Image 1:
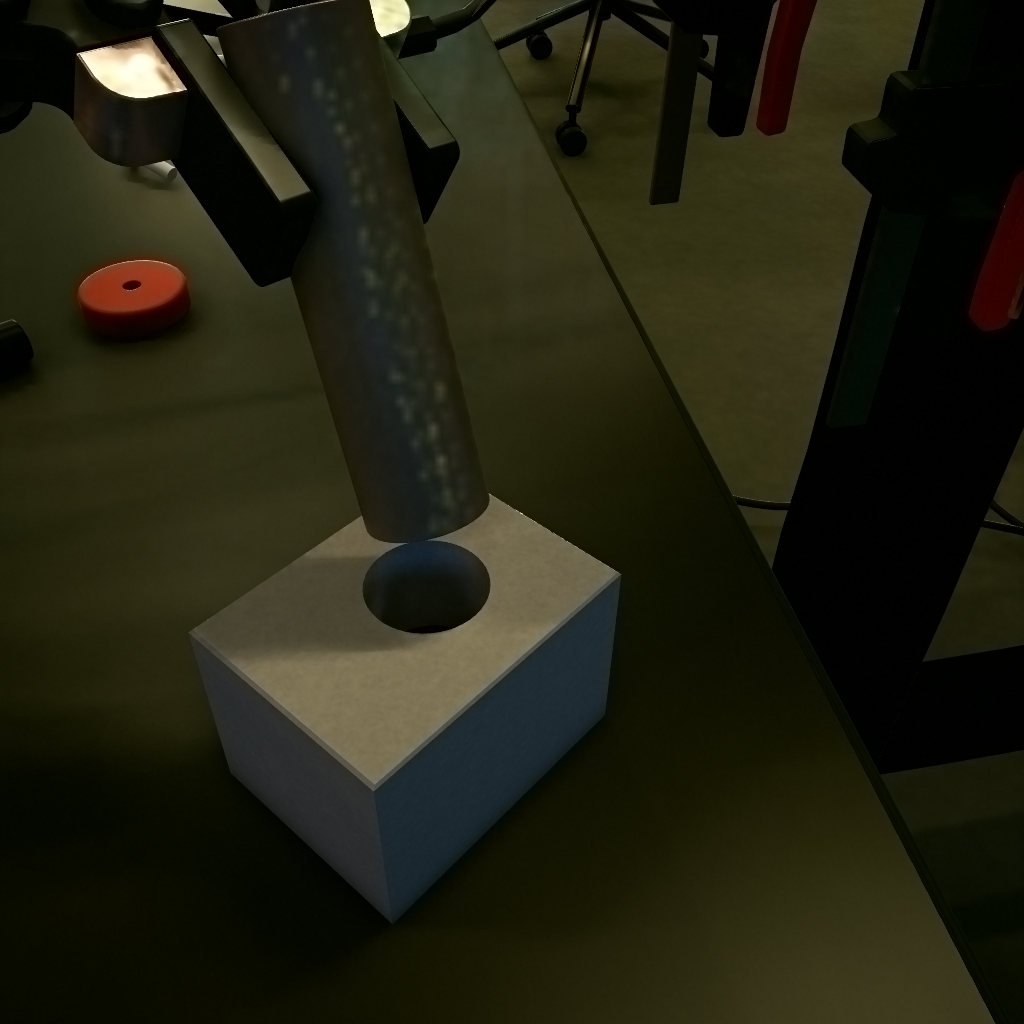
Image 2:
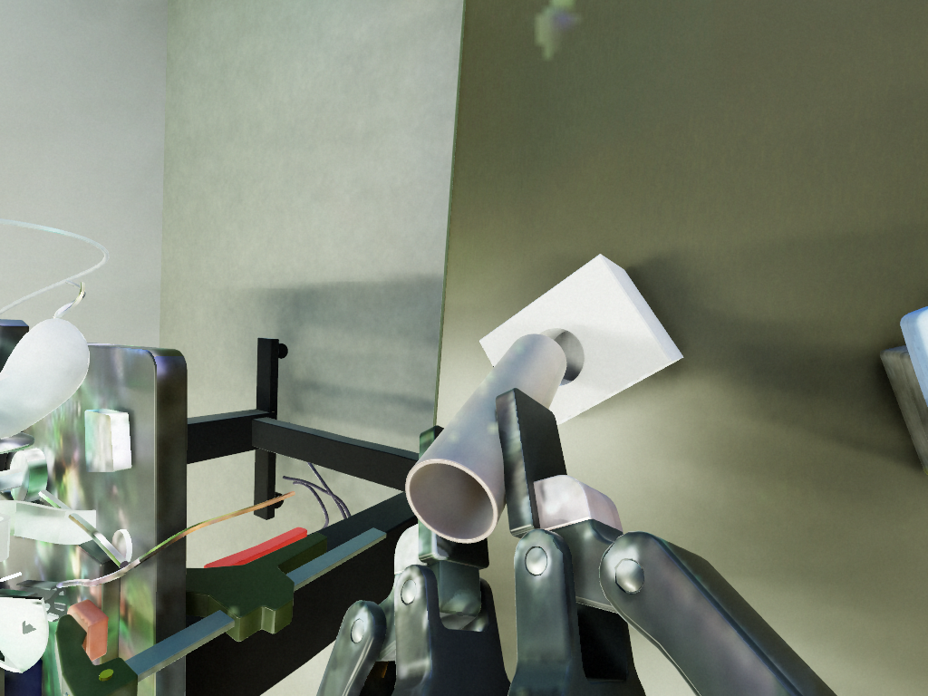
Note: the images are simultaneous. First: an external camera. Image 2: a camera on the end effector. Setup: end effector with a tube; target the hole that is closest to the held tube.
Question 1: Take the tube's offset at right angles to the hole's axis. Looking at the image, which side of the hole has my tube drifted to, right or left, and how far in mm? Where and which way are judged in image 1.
Right, 1.2 mm
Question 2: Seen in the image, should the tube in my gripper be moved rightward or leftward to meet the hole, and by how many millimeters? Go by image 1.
Leftward, 1.2 mm
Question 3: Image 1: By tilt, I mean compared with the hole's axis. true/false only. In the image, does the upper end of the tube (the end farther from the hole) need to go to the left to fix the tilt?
false
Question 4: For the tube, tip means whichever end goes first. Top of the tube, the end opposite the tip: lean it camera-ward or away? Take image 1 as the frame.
Camera-ward
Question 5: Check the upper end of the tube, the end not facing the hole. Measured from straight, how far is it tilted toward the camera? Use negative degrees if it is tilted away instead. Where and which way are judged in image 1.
-19°
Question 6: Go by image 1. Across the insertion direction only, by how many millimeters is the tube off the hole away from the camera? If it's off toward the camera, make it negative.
+1.5 mm
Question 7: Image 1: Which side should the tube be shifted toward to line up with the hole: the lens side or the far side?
the lens side
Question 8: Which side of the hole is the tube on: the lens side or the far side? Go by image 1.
the far side
